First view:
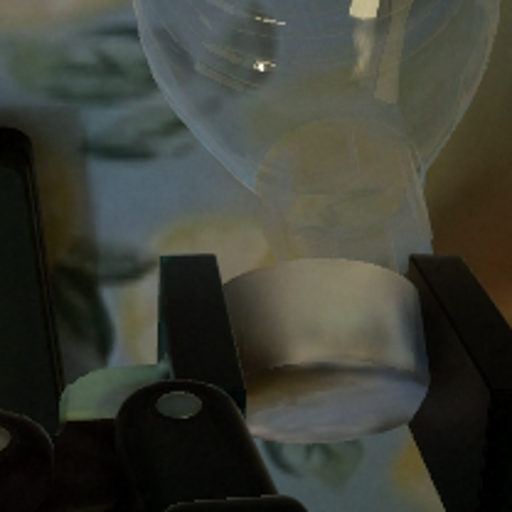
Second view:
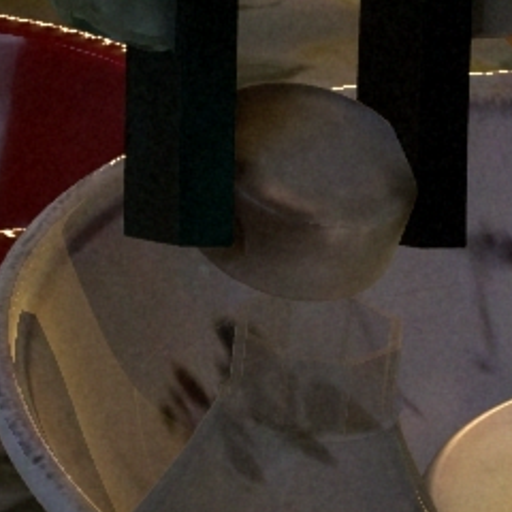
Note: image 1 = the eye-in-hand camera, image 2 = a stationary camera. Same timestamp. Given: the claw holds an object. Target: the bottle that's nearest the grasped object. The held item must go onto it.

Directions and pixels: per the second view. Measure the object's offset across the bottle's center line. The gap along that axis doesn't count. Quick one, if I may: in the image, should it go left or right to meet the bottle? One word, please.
right

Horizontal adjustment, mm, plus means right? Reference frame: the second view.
5.8 mm

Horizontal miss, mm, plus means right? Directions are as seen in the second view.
-5.8 mm

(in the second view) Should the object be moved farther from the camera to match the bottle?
Yes

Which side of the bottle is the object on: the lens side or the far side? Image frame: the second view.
the lens side

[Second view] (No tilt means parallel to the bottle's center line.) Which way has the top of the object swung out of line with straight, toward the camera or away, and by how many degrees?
Toward the camera, 16°

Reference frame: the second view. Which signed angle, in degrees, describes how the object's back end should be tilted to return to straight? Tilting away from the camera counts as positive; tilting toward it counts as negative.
+16°

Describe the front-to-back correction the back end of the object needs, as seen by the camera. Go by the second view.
Leaning away from the camera

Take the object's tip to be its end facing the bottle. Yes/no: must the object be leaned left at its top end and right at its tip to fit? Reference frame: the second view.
yes

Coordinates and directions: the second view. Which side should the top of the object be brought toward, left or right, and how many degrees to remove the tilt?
Left, 10°
